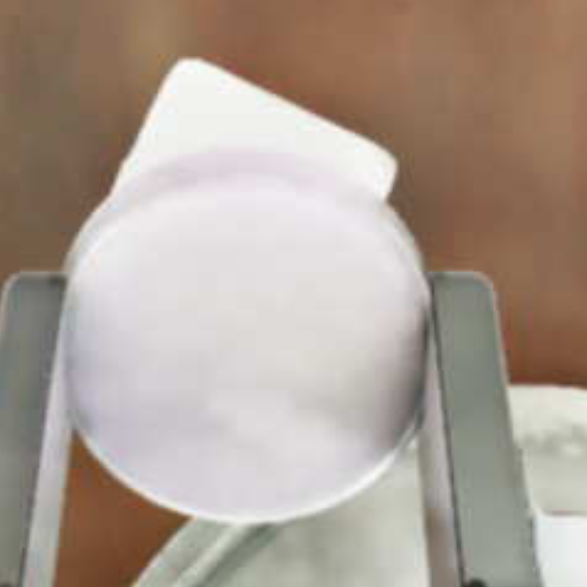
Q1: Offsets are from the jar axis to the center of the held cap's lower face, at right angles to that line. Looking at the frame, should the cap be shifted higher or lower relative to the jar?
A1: Higher
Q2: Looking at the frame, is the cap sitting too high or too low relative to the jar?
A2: Too low
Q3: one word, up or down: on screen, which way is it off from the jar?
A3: down
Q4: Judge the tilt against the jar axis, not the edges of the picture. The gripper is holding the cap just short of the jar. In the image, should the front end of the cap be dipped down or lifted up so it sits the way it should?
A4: down
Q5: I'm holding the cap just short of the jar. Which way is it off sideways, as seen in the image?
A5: Right.
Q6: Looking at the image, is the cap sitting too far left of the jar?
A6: No
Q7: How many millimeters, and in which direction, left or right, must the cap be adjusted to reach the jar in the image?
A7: 1 mm, left
